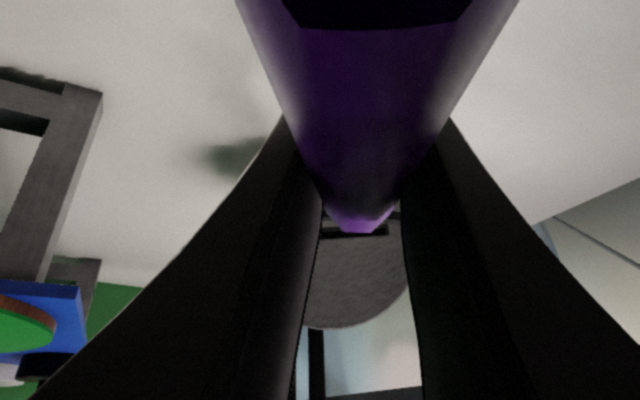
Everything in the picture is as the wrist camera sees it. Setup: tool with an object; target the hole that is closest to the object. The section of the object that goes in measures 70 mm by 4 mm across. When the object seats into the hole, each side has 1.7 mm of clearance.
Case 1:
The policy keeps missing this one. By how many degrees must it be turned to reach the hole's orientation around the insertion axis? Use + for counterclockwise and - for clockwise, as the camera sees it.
6.4°

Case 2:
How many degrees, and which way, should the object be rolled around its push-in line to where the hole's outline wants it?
6.4° counterclockwise.

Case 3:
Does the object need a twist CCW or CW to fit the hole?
It needs a 6.4° twist CCW.

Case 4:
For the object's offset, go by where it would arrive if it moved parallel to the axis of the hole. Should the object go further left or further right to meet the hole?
left

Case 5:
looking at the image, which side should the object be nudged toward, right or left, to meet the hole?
left

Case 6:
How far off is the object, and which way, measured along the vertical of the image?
1.3 mm toward the bottom

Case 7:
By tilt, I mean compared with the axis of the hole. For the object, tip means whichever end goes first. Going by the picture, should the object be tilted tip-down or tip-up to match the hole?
tip-down

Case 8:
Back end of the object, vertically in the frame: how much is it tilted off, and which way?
4.7°, down

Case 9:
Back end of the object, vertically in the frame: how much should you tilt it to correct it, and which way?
4.7°, up
